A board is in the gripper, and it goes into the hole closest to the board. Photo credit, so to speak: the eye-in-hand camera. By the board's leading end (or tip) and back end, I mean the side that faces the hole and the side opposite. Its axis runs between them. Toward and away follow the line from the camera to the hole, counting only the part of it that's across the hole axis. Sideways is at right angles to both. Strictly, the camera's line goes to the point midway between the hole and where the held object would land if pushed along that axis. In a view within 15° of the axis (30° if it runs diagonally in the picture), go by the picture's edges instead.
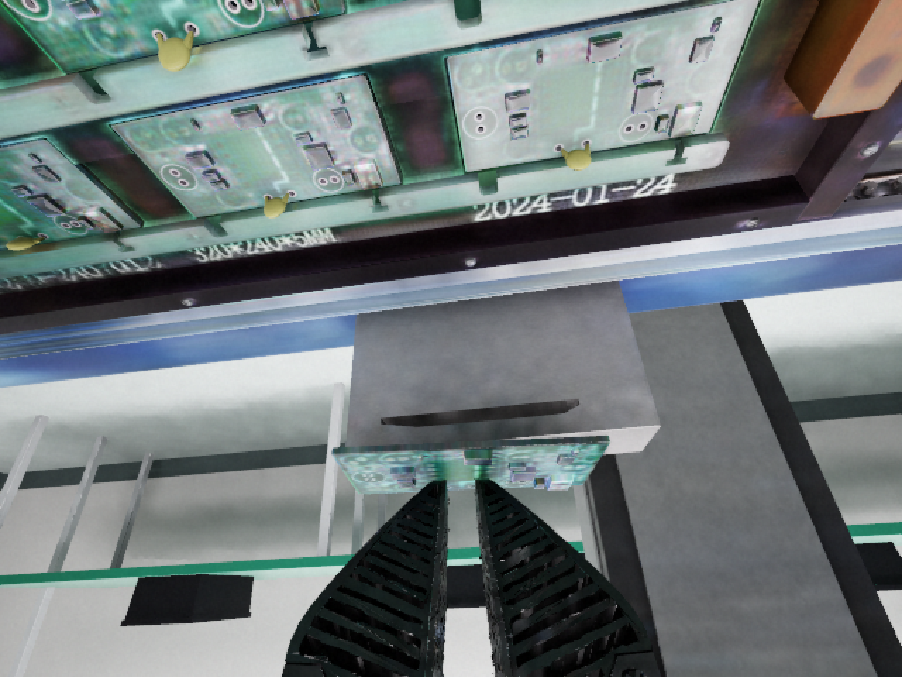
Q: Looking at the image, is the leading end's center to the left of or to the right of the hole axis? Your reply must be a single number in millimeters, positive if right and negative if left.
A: -11.6
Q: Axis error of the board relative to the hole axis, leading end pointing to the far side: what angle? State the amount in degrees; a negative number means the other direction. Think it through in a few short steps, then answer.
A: If it were straight, the board would be seen about 13° from end-on
It's seen about 17° from end-on
Its back end leans 17 - 13 = 4° to the far side, so its leading end points to the near side
Answer: -4
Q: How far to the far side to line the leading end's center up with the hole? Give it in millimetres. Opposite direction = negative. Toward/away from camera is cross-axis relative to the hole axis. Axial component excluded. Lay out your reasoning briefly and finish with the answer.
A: Leading end at (470, 489), hole at (477, 415)
Gap along the axis ≈ 7.0 mm
Pushed straight in, it lands at (473, 494)
Its miss has a component of 69.7 px to the near side
Scale that way ≈ 3.07 px/mm
Offset = 69.7 / 3.07 = 22.7 mm
Answer: 22.7
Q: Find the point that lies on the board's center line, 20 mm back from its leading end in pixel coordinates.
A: (470, 465)
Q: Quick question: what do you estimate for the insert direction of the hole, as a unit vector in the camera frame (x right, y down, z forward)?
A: [0.17, 0.49, 0.86]
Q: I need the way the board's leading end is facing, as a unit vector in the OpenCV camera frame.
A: [0.04, 0.59, 0.81]
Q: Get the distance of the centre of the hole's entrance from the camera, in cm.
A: 15.0 cm
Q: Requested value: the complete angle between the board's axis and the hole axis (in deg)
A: 10
